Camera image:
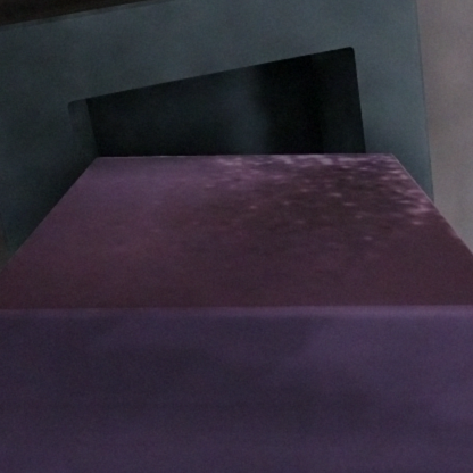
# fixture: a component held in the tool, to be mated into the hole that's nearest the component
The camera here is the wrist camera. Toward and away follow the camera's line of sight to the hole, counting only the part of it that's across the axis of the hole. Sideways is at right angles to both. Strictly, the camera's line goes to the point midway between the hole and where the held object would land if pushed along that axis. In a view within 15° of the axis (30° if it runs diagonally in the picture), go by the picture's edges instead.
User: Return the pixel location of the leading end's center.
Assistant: (245, 291)
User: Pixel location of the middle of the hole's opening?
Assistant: (238, 208)
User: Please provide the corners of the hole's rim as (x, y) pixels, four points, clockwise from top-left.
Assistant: (66, 101), (353, 45), (383, 298), (128, 362)
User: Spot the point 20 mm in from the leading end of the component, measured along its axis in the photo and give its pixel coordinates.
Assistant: (244, 361)
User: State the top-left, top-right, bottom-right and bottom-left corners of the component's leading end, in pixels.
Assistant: (94, 155), (393, 151), (384, 416), (112, 418)
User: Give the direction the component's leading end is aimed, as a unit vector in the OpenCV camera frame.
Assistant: [0.01, -0.21, 0.98]
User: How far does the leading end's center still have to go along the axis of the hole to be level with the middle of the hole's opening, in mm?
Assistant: 8.5 mm
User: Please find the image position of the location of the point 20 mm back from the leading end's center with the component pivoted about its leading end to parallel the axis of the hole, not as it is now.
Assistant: (271, 362)
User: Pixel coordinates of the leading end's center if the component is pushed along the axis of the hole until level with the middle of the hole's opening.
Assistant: (237, 268)
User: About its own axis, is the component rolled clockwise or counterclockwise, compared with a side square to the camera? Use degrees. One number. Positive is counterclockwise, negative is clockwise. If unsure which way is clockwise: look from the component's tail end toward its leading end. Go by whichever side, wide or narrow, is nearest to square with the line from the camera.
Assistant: 2
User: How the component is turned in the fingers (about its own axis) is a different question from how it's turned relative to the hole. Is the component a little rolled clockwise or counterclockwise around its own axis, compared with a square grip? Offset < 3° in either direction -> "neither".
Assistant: neither
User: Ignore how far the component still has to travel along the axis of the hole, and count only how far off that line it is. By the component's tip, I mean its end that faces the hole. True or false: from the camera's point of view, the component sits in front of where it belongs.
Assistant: False
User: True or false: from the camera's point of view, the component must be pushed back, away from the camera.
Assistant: False
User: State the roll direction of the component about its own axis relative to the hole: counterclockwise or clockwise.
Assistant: clockwise
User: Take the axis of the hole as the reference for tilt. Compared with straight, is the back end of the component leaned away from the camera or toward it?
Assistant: Toward the camera
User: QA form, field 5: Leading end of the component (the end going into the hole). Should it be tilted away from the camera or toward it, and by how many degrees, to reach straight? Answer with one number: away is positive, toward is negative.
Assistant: -5°
